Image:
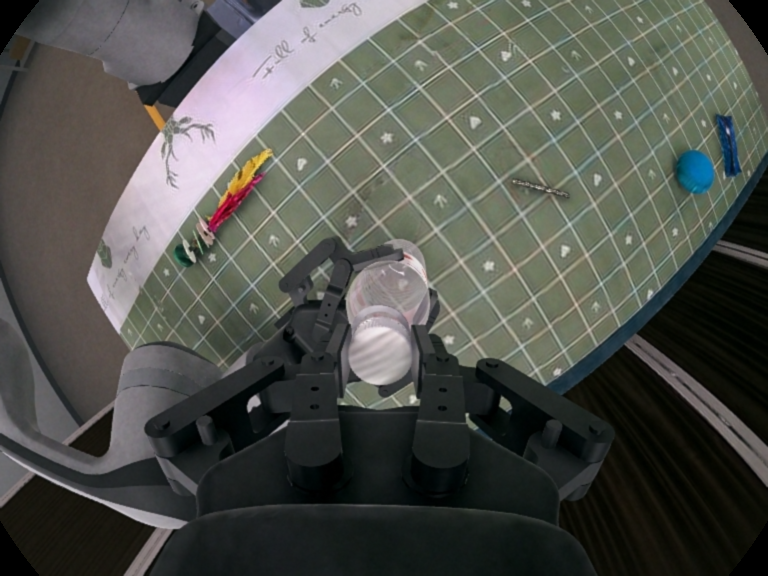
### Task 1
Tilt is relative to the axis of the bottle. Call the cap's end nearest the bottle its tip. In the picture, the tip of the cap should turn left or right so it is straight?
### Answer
right
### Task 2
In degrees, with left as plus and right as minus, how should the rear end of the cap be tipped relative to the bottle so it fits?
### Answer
+4°
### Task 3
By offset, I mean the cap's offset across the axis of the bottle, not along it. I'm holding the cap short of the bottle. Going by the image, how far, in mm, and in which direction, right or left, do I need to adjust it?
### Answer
1.9 mm, left
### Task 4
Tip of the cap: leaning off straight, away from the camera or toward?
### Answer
Away
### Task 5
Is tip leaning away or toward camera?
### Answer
away
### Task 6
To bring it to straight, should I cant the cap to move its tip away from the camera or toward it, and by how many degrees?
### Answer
Tip toward the camera, 6°
